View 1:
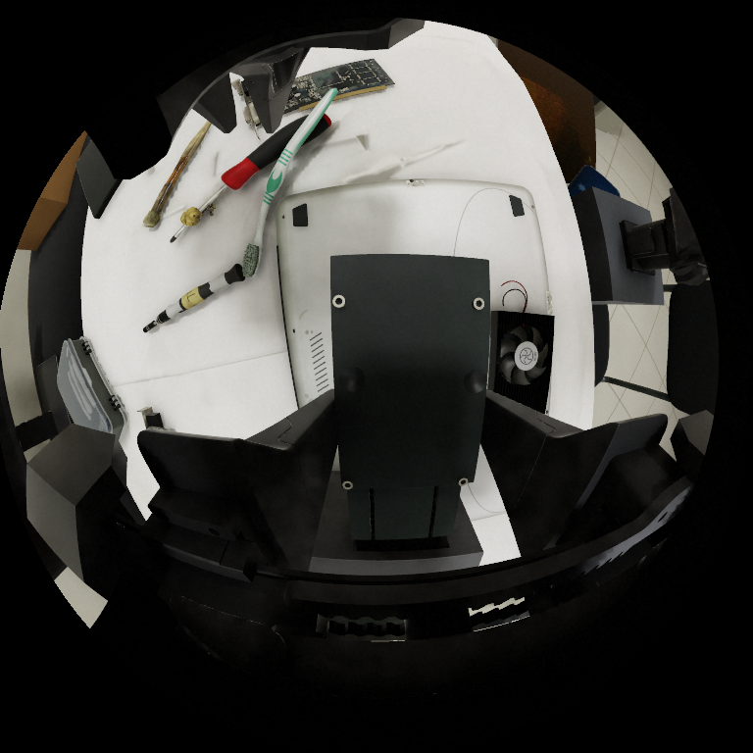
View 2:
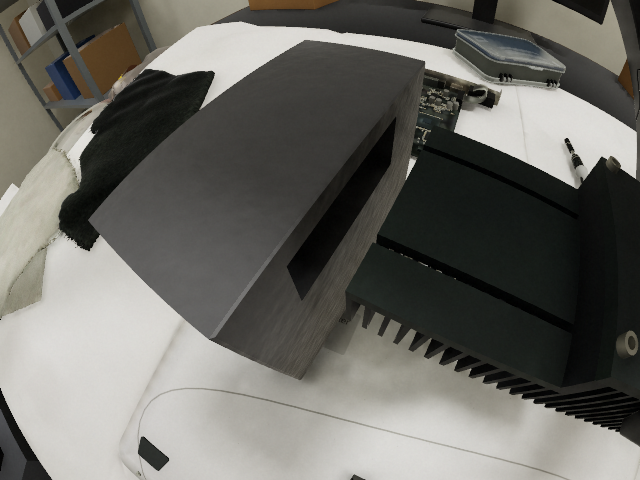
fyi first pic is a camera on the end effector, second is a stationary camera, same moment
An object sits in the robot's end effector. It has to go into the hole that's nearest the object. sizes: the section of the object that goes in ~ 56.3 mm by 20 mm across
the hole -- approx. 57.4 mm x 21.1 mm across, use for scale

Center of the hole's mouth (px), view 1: (400, 538)
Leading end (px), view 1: (401, 527)
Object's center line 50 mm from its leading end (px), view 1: (404, 455)
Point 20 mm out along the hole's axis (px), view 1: (402, 516)
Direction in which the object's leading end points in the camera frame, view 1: [0.01, 0.98, 0.22]
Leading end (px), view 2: (397, 212)
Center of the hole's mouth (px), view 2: (354, 200)
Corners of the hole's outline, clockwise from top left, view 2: (396, 115), (390, 164), (301, 301), (286, 266)
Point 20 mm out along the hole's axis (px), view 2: (422, 229)
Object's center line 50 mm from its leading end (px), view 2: (562, 288)
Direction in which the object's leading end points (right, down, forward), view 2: [-0.86, -0.39, 0.34]
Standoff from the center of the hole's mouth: 12.4 mm
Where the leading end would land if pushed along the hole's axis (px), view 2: (354, 195)
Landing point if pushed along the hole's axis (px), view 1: (400, 540)
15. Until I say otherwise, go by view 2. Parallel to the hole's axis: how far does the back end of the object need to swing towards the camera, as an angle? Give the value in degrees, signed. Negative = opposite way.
0
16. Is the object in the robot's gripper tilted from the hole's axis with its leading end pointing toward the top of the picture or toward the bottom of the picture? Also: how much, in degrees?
Down, 1°
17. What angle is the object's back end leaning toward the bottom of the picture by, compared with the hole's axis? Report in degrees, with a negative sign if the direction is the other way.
-1
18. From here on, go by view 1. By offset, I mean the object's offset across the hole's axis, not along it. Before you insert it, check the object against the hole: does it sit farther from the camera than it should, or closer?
Closer
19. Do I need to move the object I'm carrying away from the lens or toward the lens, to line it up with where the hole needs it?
I need to move it away from the lens.
